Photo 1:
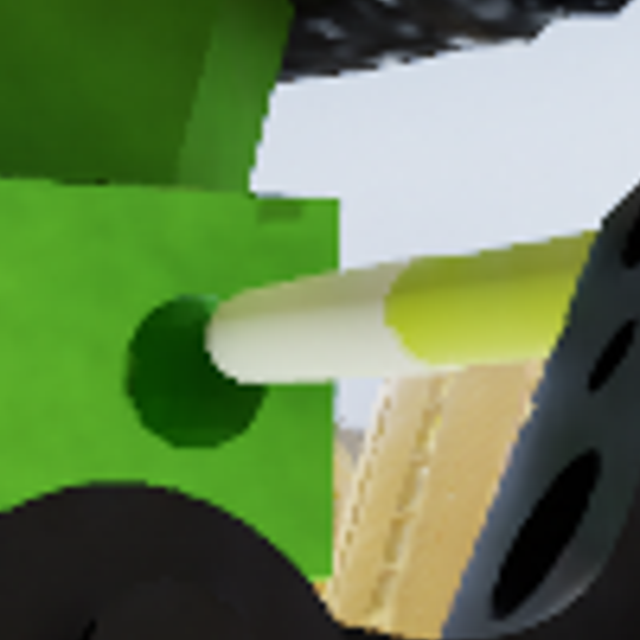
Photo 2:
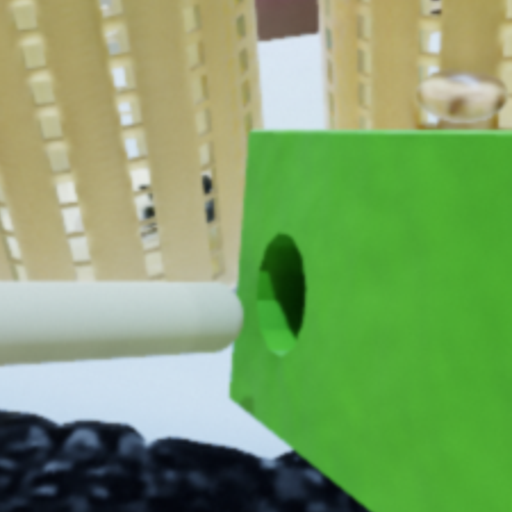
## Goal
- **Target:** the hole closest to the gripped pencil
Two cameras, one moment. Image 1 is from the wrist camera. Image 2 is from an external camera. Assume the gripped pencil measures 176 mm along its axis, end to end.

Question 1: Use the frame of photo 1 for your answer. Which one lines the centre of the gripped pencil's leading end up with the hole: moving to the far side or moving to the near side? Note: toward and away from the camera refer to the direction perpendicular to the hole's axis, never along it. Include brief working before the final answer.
Photo 1: leading end at [247, 337], hole at [196, 372]
Photo 2: leading end at [230, 316], hole at [279, 294]
Let g be the gap along the axis, d the offset away from photo 1's camera, and s the offset downward in photo 1
s ≈ -2.6 mm
In photo 1 it looks 4.2 mm out along the axis: 0.4 g + 0.92 d + 0.01 s = 4.2
In photo 2 it looks 5.2 mm out along the axis: 0.92 g + 0.39 d - 0.03 s = 5.2
Solving: g = 4.4 mm, d = 2.7 mm
Answer: Near side
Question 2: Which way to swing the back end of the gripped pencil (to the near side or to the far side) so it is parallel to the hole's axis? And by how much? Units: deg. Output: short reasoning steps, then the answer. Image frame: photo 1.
If it were straight, the gripped pencil would be seen about 24° from end-on
It's seen about 12° from end-on
Its back end leans 24 - 12 = 12° to the near side, so its leading end points to the far side
Answer: 12° to the far side
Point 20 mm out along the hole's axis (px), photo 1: [301, 368]
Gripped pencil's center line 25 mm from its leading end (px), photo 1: [315, 329]
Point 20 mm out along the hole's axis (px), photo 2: [90, 291]
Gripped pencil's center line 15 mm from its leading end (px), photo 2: [100, 320]
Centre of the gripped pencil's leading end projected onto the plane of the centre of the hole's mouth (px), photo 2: [268, 316]
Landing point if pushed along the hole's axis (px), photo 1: [225, 339]
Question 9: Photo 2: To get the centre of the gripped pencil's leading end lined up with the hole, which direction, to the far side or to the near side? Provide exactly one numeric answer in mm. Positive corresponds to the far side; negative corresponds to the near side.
-2.9
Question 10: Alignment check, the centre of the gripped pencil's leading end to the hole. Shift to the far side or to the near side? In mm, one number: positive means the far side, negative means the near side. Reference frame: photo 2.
-2.9
